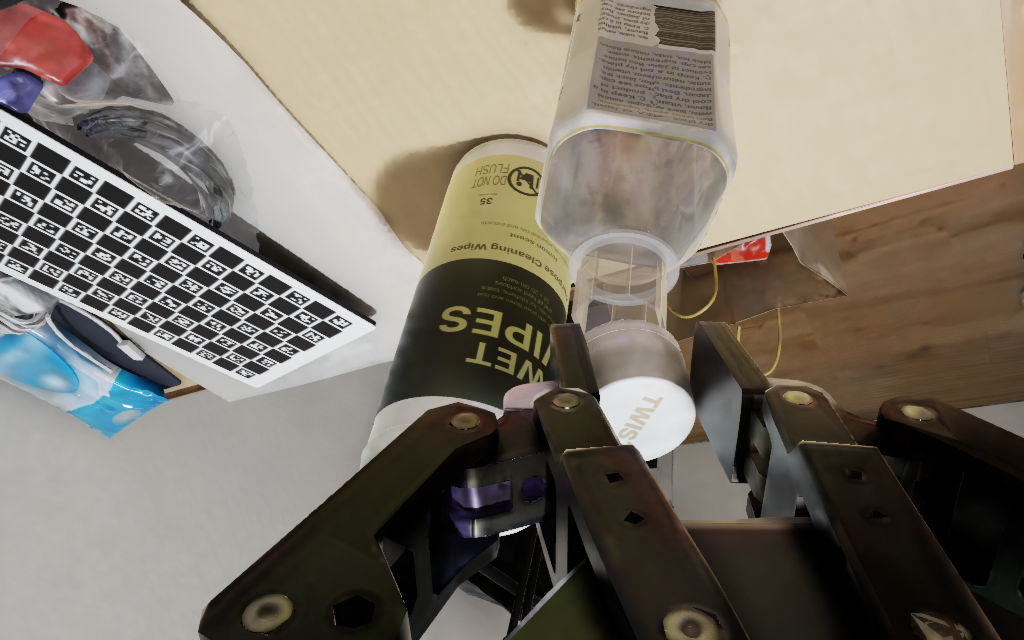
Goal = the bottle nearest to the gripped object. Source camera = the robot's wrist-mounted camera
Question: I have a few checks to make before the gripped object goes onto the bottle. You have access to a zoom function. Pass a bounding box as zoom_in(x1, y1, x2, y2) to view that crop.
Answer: zoom_in(490, 270, 750, 530)
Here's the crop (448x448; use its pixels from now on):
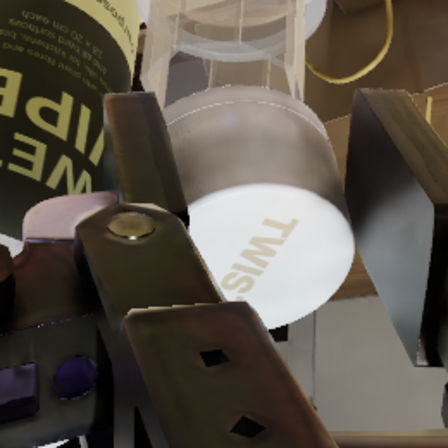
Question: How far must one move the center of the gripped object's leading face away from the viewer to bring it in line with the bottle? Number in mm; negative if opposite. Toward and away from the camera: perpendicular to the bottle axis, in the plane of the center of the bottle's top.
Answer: -0.7
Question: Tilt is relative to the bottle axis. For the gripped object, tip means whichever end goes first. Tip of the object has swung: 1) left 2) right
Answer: 1
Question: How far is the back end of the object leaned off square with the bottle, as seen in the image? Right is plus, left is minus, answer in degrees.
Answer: 12°
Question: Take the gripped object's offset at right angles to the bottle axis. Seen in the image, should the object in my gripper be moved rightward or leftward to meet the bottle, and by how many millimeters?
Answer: Leftward, 1.7 mm
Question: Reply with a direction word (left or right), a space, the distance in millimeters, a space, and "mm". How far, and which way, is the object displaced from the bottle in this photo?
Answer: right 1.7 mm
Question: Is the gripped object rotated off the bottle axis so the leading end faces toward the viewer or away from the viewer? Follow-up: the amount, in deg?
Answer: 16° away
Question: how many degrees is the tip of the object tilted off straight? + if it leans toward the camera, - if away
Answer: -16°
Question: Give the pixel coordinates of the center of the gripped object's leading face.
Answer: [227, 167]
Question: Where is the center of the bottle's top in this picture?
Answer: [222, 92]
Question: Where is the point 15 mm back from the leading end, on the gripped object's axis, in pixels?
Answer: [244, 231]
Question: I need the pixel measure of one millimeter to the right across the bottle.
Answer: 6.2
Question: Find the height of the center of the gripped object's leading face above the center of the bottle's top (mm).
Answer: 14.3
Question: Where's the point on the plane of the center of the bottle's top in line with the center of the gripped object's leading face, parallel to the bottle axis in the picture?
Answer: [232, 96]
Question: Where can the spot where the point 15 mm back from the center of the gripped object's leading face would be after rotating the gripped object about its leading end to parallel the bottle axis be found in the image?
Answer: [220, 249]
